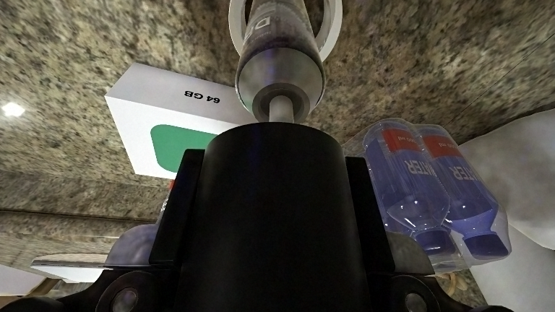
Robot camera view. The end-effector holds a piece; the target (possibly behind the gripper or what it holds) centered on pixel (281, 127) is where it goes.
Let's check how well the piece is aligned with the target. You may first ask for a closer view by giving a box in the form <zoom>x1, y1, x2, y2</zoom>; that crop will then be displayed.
<zoom>100, 42, 370, 312</zoom>
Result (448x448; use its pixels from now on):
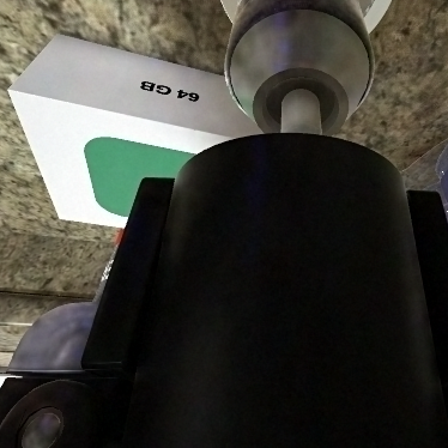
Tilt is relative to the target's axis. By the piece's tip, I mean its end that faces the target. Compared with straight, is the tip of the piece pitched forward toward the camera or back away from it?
The tip is pitched forward toward the camera.
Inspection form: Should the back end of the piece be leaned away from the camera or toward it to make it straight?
The back end should be leaned 10° toward the camera.
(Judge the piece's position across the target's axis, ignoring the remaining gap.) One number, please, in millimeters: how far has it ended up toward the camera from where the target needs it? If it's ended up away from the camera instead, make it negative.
+4 mm
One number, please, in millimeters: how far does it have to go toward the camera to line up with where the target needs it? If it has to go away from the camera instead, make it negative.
-4 mm
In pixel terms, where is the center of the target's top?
(301, 141)
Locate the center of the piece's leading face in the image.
(289, 202)
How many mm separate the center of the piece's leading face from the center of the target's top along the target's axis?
24 mm
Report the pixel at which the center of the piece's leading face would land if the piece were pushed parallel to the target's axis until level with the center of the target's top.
(289, 131)
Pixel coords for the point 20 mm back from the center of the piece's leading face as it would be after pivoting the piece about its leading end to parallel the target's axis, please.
(289, 284)
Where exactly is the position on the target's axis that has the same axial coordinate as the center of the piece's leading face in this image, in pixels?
(303, 211)
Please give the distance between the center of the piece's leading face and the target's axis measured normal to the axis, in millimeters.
5
